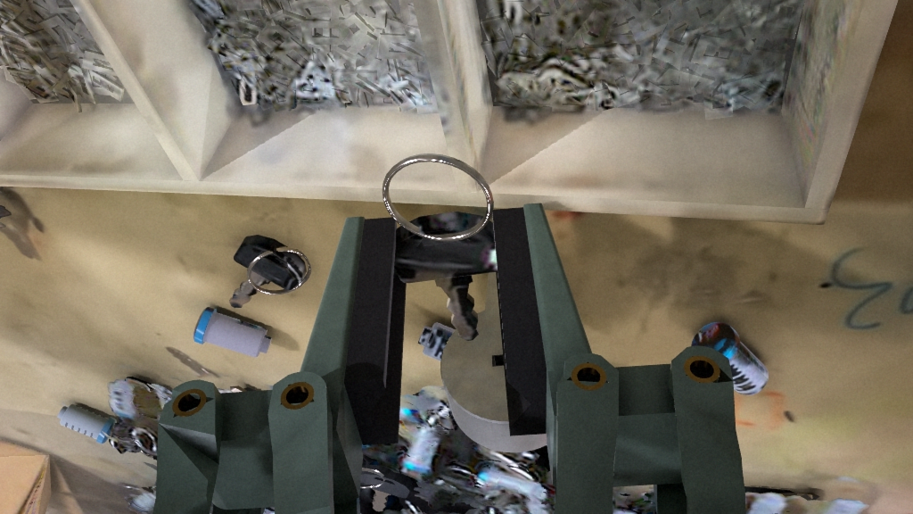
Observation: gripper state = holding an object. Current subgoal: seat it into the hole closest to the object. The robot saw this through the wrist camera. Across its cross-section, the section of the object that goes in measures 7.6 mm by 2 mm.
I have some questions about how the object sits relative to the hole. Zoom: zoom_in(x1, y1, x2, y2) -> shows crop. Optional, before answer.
zoom_in(410, 260, 560, 410)
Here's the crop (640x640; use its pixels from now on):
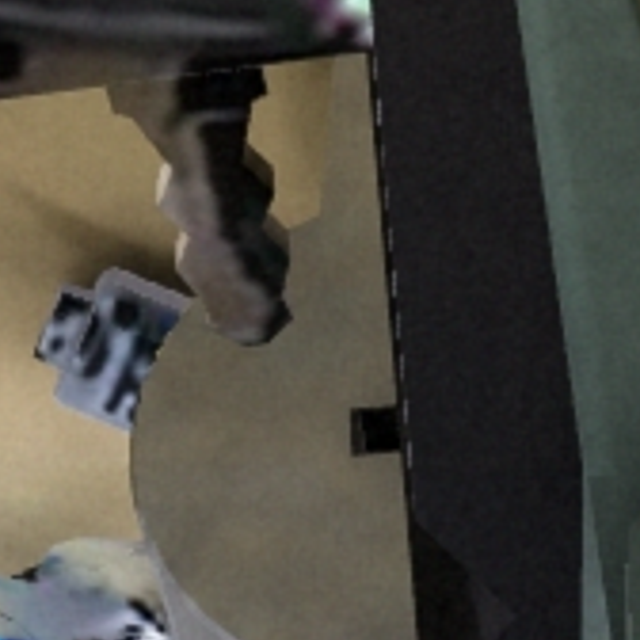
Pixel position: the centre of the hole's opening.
(423, 426)
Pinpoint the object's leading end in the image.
(255, 333)
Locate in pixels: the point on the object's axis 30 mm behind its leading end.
(189, 91)
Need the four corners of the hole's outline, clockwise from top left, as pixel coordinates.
(358, 411), (485, 399), (488, 441), (361, 452)
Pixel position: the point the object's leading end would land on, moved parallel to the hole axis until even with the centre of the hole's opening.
(277, 429)
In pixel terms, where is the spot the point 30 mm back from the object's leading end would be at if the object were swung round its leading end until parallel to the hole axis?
(189, 51)
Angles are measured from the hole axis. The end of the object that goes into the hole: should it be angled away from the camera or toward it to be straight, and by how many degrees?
Toward the camera, 6°
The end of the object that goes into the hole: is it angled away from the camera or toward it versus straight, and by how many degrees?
Away from the camera, 6°
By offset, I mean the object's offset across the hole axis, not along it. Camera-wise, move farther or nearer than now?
Nearer
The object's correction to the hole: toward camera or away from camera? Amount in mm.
Toward camera, 2.1 mm.
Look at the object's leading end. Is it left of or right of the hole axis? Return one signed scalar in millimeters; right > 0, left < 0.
-10.3
